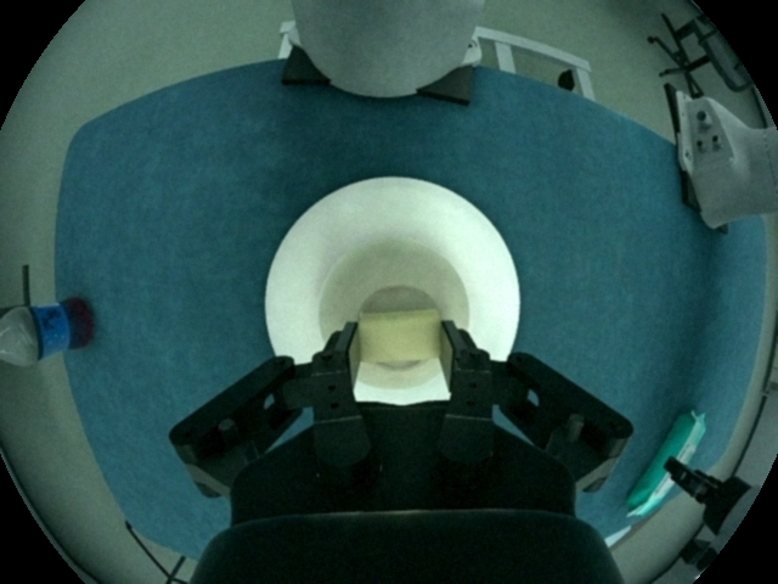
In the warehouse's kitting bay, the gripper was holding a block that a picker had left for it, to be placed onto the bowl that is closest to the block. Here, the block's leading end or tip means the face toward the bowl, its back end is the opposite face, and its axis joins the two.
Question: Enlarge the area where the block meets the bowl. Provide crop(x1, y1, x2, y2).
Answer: crop(310, 260, 480, 430)
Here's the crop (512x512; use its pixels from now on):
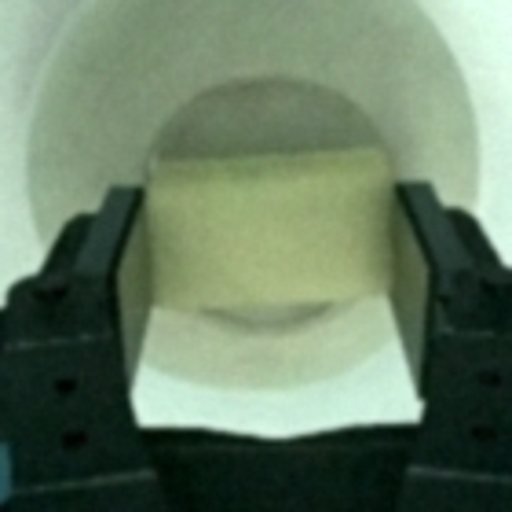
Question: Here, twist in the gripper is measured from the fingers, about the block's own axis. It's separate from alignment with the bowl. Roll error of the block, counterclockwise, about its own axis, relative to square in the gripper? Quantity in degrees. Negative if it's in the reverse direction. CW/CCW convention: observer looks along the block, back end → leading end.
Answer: 3.0
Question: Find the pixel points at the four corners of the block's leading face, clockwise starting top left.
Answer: (149, 160), (381, 145), (384, 266), (161, 280)
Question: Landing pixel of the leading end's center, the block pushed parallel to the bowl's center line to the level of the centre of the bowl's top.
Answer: (267, 209)
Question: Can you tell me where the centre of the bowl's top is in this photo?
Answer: (268, 207)
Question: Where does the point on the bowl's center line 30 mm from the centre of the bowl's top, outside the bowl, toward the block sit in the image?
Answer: (283, 249)
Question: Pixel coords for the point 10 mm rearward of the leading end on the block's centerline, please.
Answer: (270, 234)
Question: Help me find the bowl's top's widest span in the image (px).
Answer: 258
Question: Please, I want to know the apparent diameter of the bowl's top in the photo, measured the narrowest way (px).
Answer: 250
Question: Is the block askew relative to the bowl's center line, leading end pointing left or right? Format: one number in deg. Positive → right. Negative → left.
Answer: 3.7
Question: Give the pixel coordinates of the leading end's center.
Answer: (269, 215)
